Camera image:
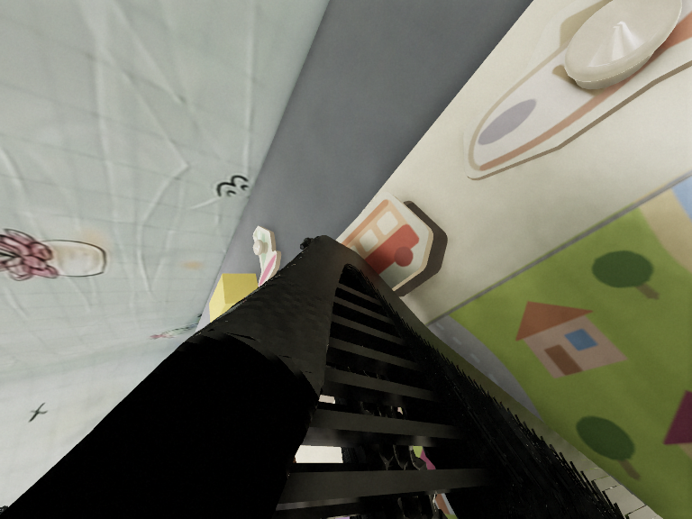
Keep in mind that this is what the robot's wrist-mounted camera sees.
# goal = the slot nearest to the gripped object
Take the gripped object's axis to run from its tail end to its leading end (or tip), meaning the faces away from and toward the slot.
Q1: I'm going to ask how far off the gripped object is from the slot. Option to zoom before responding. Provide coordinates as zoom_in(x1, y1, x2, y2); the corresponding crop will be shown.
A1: zoom_in(210, 140, 490, 420)
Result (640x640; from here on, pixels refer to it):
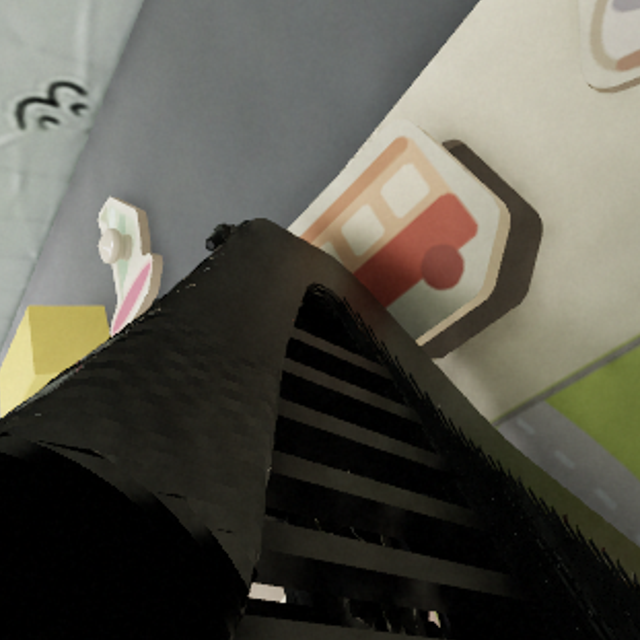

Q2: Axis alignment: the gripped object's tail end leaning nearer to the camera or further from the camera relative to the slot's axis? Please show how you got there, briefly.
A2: If it were straight, the gripped object would be seen about 46° from end-on
It's seen about 38° from end-on
Its tail end leans 46 - 38 = 8° nearer to the camera, so its leading end points further from the camera
So: Nearer

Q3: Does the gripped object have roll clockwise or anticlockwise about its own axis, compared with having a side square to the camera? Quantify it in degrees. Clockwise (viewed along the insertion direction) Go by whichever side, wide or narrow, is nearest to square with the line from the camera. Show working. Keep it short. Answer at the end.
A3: Across its leading end, its midline runs from [289, 246] to [363, 386]
Square to the camera, that would run from [325, 228] to [321, 397]
So it's rolled about 35° anticlockwise
So: Anticlockwise, 35°

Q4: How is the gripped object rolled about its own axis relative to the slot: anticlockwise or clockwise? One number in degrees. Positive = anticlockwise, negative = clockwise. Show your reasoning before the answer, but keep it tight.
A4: Across its leading end, its midline runs from [289, 246] to [363, 386]
Matched to the slot, that would run from [289, 246] to [362, 387]
So it's rolled about 1° anticlockwise
So: 1
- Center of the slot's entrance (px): [368, 312]
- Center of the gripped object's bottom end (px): [323, 311]
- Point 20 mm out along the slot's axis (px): [278, 312]
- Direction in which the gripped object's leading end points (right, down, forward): [0.64, 0.07, 0.76]
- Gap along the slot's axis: 10.5 mm
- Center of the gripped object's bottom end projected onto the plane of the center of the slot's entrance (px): [366, 311]
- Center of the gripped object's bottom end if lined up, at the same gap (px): [325, 312]
